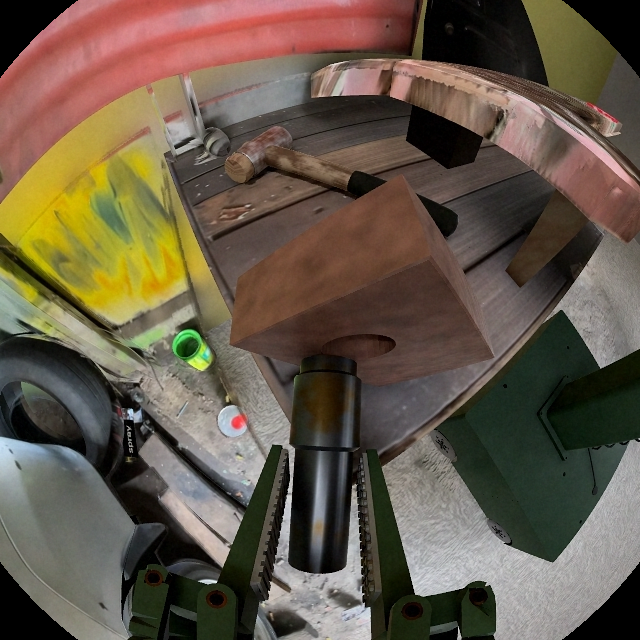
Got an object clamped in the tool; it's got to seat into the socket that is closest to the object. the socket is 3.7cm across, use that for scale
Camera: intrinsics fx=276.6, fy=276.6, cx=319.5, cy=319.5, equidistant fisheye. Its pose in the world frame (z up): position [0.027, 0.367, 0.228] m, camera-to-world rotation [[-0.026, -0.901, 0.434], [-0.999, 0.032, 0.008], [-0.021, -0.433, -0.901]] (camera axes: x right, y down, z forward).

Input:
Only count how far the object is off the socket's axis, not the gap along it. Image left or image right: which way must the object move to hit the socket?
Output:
Image right

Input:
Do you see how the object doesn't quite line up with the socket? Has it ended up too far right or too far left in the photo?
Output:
It's ended up too far left.

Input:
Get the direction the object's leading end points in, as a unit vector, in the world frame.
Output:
[1.00, -0.08, -0.01]

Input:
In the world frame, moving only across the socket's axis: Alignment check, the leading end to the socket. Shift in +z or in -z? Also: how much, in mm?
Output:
+z, 9.3 mm

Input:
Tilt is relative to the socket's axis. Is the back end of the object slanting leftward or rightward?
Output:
It slants leftward.

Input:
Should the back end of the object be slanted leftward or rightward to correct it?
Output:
It should be slanted rightward.

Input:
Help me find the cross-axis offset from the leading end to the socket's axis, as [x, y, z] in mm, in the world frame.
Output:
[0.0, -14.6, 9.3]

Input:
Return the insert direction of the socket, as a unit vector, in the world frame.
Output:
[1.00, 0.00, 0.00]

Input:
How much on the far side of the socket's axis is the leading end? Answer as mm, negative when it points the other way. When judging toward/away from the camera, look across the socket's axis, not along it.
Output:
8.2
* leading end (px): x=329, y=360
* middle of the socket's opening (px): x=358, y=348
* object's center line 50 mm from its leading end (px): x=323, y=458
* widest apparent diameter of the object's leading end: 52 px
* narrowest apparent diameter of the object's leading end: 16 px
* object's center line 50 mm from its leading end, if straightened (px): x=332, y=458
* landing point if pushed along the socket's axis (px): x=328, y=355
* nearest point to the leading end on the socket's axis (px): x=358, y=353
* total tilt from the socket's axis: 5°
